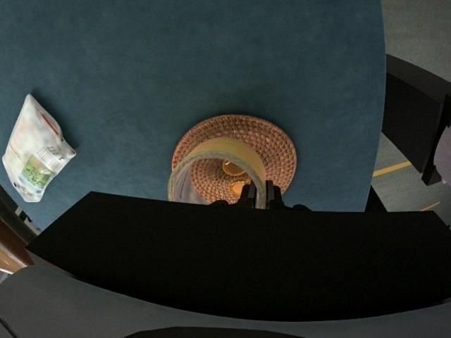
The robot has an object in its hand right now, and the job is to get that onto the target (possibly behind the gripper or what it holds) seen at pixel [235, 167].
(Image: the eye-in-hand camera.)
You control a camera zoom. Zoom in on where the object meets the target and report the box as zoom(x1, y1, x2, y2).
zoom(150, 120, 290, 260)
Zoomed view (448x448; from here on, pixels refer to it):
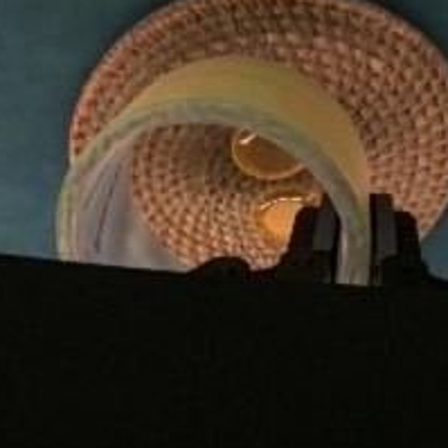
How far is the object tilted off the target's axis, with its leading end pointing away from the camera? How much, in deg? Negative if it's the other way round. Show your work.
Leading end at (238, 183)
50 mm back along its center line: (208, 252)
If it were straight, that would be at (238, 295)
The difference has a component of 36.1 px nearer to the camera
At about 2.35 px/mm, that's 36.1 / 2.35 = 15.4 mm
Its tail end leans asin(15.4 / 50) = 18° that way, so its leading end points further from the camera
Answer: 18
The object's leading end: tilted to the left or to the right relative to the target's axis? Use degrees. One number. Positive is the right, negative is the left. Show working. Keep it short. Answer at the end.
Leading end at (238, 183)
50 mm back along its center line: (208, 252)
If it were straight, that would be at (238, 295)
The difference has a component of 26.9 px to the left
At about 3.52 px/mm, that's 26.9 / 3.52 = 7.6 mm
Its tail end leans asin(7.6 / 50) = 9° that way, so its leading end points to the right
Answer: 9
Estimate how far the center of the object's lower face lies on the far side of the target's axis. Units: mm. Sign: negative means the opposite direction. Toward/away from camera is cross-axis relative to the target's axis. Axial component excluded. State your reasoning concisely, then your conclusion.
Leading end at (238, 183), target at (272, 153)
Gap along the axis ≈ 20.9 mm
Pushed straight on, it lands at (238, 146)
Its miss has a component of 7.6 px nearer to the camera
Scale that way ≈ 2.15 px/mm
Offset = 7.6 / 2.15 = 3.5 mm
Answer: -3.5
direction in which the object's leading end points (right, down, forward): [0.16, -0.35, 0.92]
